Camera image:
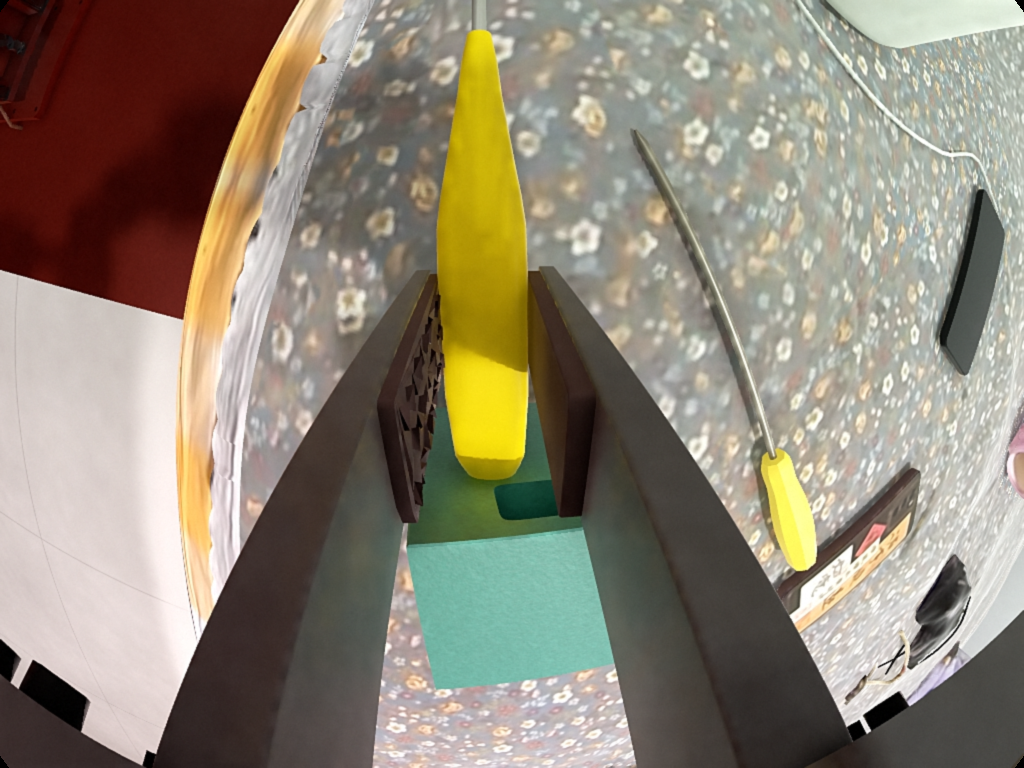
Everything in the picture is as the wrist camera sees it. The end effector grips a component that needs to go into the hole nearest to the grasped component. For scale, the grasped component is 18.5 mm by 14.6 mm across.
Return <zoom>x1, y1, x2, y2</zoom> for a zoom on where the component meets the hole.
<zoom>320, 210, 770, 660</zoom>
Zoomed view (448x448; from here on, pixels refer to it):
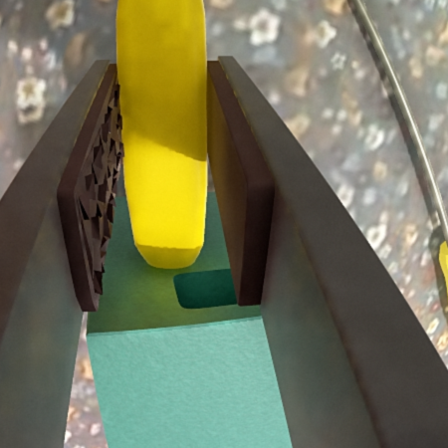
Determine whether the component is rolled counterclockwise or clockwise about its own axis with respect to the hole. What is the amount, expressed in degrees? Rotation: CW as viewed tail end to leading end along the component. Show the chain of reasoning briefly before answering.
Across its leading end, its midline runs from [144, 256] to [197, 256]
Matched to the hole, that would run from [144, 259] to [197, 253]
So it's rolled about 11° clockwise
Final answer: Clockwise, 11 deg
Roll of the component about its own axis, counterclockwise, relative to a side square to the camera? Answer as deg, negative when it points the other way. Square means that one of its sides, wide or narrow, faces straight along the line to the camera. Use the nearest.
-5
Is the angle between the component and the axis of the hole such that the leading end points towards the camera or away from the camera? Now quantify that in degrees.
Away, 11 deg
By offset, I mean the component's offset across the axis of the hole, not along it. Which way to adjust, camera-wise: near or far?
Near.
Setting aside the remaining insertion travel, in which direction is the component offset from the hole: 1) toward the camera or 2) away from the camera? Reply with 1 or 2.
2
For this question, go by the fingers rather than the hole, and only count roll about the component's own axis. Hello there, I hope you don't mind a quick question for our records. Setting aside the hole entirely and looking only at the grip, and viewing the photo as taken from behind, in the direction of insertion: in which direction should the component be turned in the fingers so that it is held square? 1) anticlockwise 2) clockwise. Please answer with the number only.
1
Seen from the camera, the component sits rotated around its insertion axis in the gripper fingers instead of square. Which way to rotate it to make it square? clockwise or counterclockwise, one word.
counterclockwise
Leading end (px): [170, 256]
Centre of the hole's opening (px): [219, 286]
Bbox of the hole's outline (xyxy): [171, 265, 272, 310]
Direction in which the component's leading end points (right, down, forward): [0.01, 0.89, 0.45]
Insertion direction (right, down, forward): [0.02, 0.96, 0.27]
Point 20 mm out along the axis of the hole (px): [219, 206]
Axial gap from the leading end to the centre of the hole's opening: 1.7 mm
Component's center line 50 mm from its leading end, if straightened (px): [164, 57]
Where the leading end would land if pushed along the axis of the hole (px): [171, 262]
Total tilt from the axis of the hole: 11 deg
